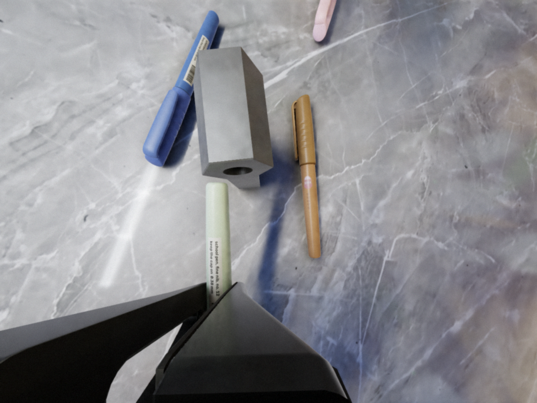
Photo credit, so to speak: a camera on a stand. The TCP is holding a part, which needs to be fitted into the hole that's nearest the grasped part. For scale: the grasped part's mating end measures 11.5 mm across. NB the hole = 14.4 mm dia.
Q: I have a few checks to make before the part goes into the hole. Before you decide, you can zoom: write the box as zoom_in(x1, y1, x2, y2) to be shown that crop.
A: zoom_in(150, 160, 270, 280)
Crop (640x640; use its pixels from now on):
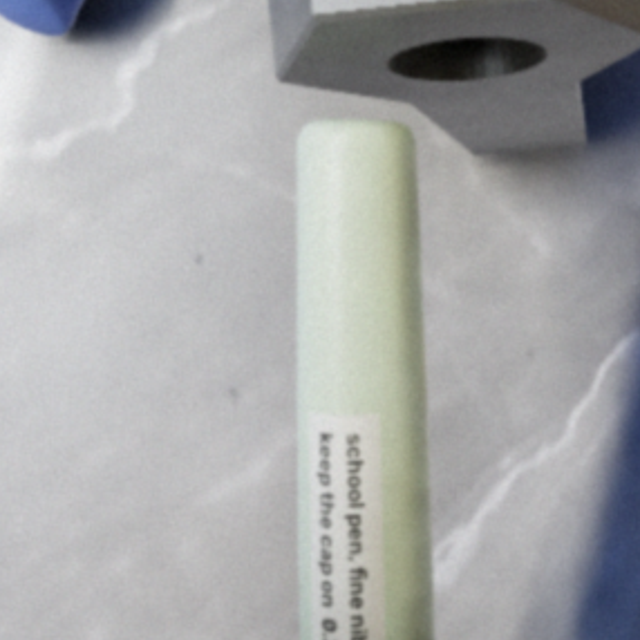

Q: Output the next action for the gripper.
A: Tilt the part's rear end 5° to the right and 10° toward the viewer, pivoting on its leading end. Shift the part 10 mm to the right and 2 mm away from the viewer. Then push it straight in.

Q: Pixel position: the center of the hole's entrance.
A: (468, 60)

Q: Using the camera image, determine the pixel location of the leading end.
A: (357, 119)

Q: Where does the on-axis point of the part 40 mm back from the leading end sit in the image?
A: (367, 565)

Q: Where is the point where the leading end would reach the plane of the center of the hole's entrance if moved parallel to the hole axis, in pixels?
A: (351, 61)
